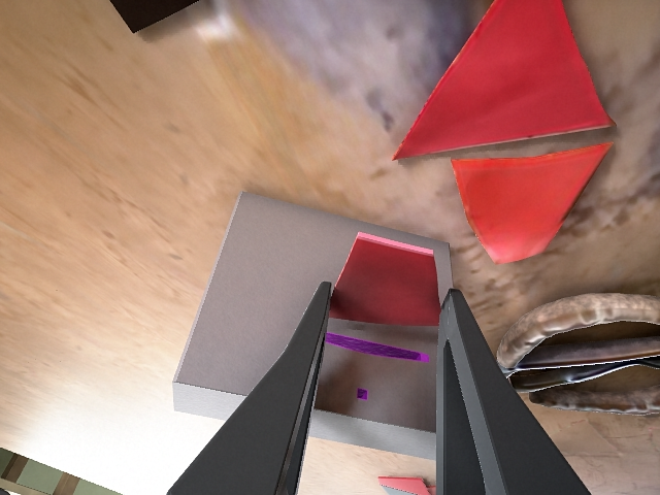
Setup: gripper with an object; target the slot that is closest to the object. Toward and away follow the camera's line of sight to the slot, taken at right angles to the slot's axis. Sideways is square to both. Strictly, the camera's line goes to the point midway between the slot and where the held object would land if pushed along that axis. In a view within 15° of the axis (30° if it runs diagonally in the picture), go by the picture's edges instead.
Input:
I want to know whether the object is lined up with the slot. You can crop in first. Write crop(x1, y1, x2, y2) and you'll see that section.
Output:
crop(250, 140, 530, 420)
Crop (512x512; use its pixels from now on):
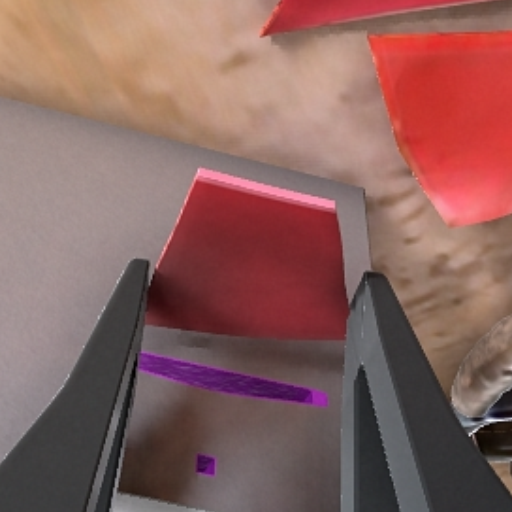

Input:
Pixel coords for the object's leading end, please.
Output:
(241, 332)

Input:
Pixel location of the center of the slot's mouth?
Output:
(210, 378)

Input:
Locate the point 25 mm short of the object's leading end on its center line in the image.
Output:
(248, 271)

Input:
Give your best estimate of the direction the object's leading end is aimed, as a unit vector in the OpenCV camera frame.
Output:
[0.05, 0.55, 0.84]

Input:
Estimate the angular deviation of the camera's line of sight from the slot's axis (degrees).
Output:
33

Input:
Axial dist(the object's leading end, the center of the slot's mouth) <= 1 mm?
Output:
no

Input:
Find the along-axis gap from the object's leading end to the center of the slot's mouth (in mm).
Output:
12.4

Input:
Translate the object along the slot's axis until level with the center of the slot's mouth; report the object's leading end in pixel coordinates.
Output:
(221, 363)

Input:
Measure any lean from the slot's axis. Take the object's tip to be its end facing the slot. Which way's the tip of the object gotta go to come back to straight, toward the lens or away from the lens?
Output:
Toward

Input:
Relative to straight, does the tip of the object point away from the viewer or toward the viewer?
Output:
away

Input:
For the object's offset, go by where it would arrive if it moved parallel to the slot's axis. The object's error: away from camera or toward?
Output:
Away from the camera.

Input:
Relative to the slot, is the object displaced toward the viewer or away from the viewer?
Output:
Away from the viewer

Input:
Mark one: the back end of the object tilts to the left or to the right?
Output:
left
